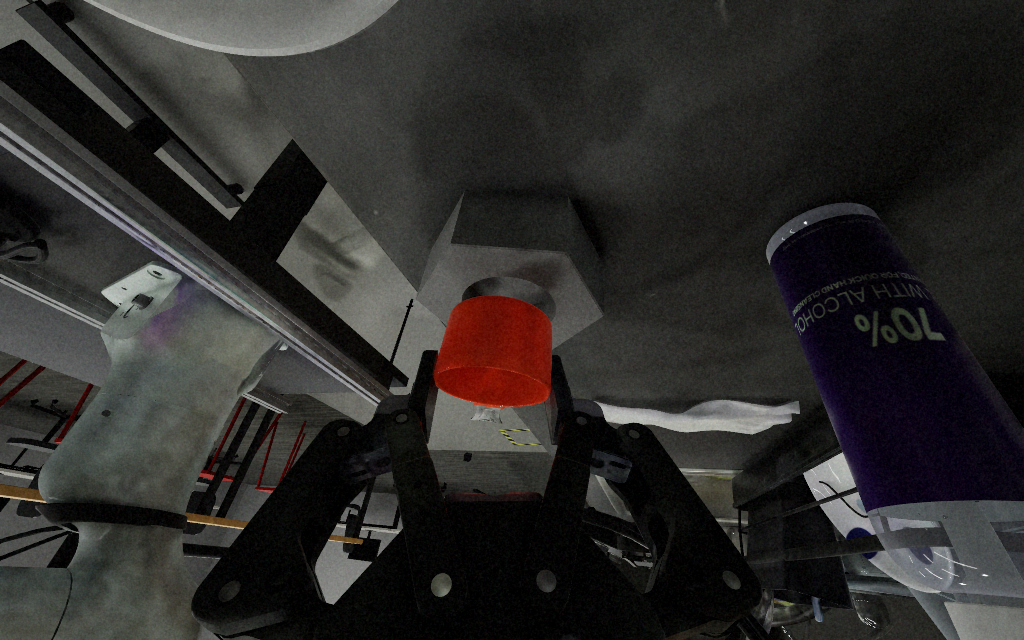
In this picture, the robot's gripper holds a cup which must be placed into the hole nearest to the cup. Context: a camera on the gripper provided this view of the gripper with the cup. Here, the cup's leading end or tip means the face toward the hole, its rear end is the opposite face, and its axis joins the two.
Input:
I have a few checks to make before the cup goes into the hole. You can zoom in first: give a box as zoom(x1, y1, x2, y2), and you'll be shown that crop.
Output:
zoom(350, 150, 660, 460)
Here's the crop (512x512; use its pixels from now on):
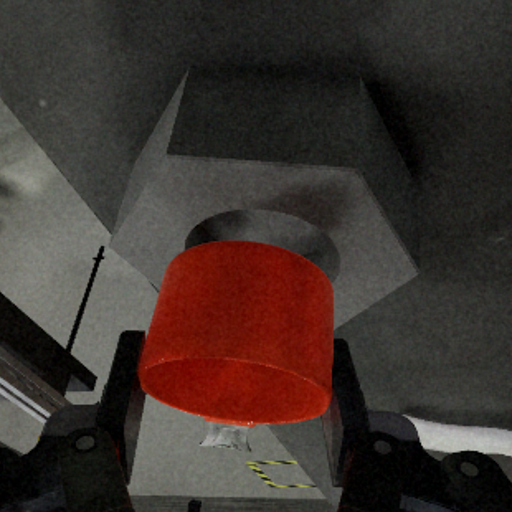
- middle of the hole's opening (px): (262, 261)
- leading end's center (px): (249, 282)
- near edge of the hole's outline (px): (269, 210)
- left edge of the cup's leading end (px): (168, 271)
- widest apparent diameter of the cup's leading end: 165 px
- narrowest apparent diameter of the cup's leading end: 80 px
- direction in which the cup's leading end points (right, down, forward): [0.11, -0.87, 0.49]
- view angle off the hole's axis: 54 degrees
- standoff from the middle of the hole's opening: 21 mm
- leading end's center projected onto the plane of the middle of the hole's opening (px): (257, 228)
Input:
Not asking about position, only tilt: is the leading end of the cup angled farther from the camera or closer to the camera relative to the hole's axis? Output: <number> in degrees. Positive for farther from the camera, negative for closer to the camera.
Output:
-4
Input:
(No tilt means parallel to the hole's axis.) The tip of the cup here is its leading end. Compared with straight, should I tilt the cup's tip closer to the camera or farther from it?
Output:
Farther from the camera.
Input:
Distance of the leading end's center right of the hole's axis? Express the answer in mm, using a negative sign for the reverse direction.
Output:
-3
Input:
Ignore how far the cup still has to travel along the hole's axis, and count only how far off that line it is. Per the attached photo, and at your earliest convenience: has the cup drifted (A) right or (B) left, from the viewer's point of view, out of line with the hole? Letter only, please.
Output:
B
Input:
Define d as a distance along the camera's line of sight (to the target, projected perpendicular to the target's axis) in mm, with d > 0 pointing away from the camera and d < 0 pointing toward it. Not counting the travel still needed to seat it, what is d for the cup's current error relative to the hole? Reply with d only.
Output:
-17
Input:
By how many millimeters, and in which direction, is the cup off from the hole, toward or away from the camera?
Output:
17 mm toward the camera
